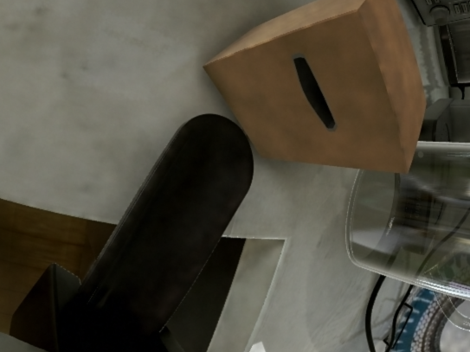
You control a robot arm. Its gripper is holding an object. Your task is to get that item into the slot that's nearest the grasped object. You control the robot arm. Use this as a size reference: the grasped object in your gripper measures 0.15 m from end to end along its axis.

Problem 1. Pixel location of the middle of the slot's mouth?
(314, 95)
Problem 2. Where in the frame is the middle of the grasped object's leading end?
(236, 127)
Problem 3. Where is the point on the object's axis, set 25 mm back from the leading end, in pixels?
(185, 211)
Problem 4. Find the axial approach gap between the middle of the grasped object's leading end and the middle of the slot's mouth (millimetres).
26.6 mm
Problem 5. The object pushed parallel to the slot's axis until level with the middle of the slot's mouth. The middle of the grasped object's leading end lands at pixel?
(287, 73)
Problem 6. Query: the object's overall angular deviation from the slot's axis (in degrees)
12°
